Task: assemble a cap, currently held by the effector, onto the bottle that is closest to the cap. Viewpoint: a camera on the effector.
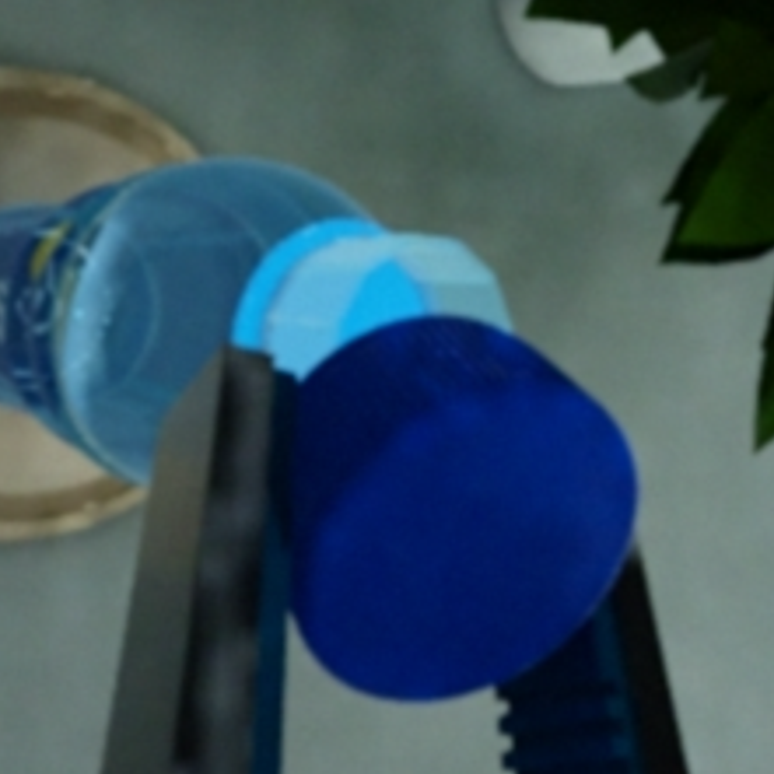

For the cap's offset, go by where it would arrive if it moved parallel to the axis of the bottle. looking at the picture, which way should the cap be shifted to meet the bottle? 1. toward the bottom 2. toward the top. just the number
2
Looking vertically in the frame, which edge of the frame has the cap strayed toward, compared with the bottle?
The bottom edge
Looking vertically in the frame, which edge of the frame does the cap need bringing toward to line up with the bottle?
The top edge
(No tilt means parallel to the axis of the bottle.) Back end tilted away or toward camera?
toward
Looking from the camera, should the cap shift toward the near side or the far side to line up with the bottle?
Far side
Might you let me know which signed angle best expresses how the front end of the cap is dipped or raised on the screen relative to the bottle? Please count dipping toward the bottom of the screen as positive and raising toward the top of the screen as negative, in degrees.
-22°
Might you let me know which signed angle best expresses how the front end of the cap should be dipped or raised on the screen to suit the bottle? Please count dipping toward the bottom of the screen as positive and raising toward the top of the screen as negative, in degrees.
+22°
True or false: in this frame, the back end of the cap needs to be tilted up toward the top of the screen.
True
